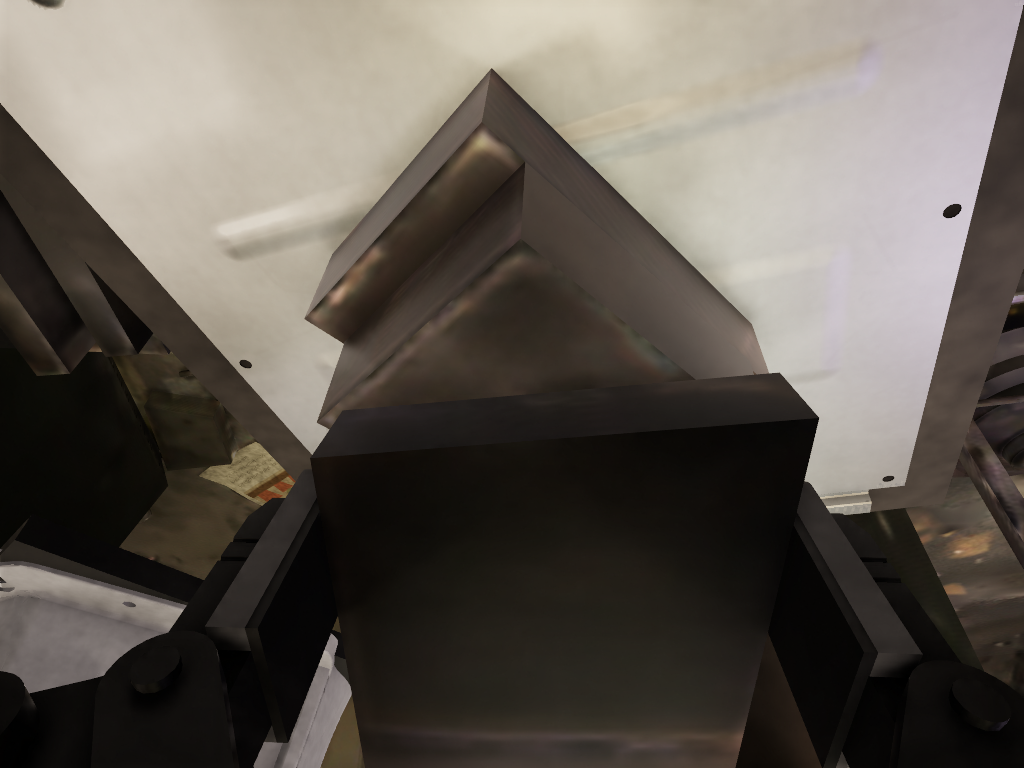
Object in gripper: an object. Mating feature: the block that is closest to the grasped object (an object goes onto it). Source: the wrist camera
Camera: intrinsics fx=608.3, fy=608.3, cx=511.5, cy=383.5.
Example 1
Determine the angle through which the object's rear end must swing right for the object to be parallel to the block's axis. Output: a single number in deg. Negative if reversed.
0

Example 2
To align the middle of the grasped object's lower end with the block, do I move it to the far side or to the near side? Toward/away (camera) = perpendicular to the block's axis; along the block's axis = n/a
far side

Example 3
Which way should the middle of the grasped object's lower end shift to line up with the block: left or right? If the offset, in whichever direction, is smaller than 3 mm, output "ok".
ok

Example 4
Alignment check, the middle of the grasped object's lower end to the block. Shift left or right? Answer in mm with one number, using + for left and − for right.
0

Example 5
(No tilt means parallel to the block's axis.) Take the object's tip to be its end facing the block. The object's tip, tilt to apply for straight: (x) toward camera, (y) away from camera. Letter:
x

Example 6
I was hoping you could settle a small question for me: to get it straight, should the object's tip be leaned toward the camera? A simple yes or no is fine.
Yes
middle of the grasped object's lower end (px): (550, 579)
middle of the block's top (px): (552, 439)
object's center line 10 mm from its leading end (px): (550, 618)
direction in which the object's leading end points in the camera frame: [0.06, -0.41, 0.91]
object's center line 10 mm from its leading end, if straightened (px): (550, 630)
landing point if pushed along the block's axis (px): (550, 421)
